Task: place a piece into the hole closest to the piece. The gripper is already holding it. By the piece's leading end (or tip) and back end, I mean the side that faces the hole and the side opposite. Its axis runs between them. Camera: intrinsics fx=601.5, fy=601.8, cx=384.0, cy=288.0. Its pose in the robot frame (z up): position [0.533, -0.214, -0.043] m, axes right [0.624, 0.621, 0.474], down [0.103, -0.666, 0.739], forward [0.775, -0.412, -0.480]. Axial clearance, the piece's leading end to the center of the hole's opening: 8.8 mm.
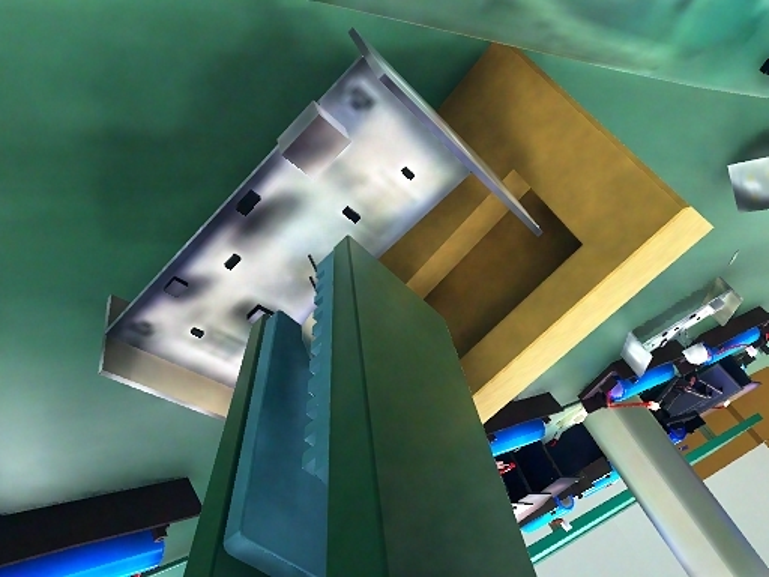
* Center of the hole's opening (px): (428,323)
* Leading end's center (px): (391,314)
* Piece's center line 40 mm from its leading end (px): (238,216)
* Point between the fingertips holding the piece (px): (349,324)
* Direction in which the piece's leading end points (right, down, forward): [0.66, 0.44, 0.61]
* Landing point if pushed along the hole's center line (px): (416,317)

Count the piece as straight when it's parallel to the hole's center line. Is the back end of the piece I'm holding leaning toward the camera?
No.

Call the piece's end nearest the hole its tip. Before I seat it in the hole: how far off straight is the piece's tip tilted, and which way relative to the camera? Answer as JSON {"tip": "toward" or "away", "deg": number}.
{"tip": "toward", "deg": 9}

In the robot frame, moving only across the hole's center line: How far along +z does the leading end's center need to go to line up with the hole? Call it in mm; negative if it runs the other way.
+3.2

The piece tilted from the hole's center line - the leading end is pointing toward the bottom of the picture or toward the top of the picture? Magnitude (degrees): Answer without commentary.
Down, 20 deg

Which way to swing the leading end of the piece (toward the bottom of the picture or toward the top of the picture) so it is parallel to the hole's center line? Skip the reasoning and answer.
Up

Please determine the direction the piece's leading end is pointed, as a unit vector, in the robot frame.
[0.93, -0.14, 0.35]

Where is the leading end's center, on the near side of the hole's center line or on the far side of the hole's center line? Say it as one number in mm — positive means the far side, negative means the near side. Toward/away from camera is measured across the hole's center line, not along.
+3.4

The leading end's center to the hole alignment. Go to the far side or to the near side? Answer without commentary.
Near side

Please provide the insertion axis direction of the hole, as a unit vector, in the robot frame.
[1.00, 0.00, 0.00]

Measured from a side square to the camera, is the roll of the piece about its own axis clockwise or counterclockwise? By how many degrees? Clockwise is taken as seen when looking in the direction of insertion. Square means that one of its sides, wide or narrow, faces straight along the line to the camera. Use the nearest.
Clockwise, 25 deg
